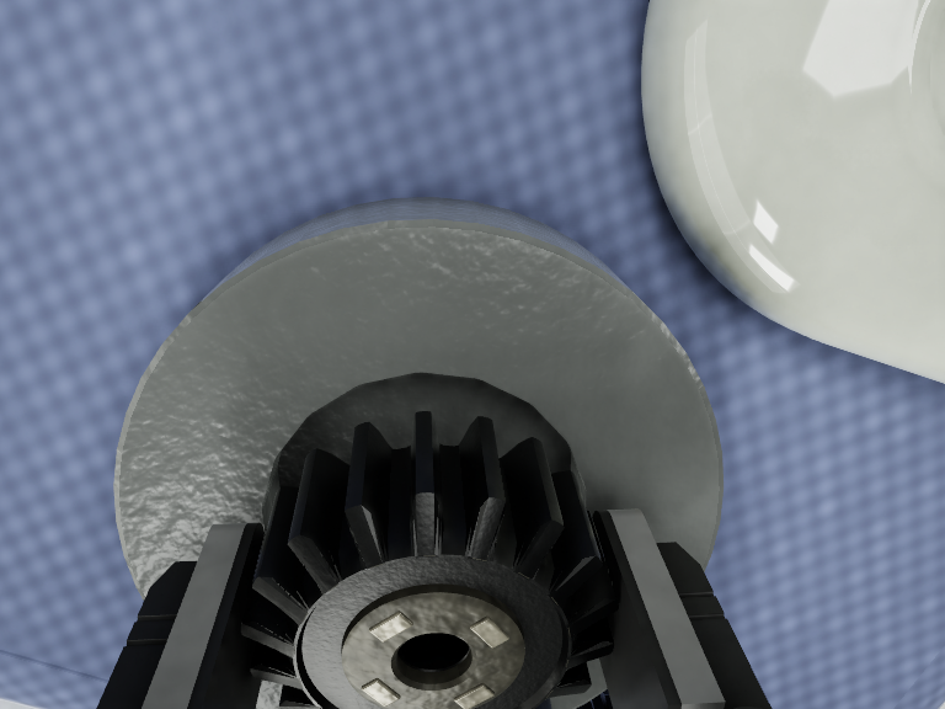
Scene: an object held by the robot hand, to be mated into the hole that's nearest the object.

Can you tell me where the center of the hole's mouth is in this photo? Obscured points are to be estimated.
(427, 523)

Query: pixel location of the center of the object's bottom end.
(431, 543)

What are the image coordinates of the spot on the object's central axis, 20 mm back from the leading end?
(433, 646)

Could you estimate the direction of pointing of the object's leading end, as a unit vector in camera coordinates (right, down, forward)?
[-0.07, -0.49, 0.87]

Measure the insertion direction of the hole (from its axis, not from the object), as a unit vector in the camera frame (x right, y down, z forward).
[-0.06, -0.35, 0.94]

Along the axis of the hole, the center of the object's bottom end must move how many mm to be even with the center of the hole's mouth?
5.3 mm

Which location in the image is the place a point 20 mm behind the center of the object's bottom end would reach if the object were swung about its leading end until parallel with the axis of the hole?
(432, 629)

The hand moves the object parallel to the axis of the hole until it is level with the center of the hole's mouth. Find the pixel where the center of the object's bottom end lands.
(430, 525)

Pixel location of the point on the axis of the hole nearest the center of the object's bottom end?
(427, 541)

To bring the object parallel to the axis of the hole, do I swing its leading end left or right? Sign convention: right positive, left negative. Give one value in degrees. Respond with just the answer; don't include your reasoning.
0

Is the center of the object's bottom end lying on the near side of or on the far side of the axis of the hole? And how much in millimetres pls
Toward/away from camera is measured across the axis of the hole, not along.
far side, 0.4 mm

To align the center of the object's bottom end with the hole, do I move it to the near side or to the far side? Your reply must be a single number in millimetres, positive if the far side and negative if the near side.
-0.4

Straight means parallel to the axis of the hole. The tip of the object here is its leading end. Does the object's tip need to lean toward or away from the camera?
It needs to lean away from the camera.

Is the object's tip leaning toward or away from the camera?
It's leaning toward the camera.
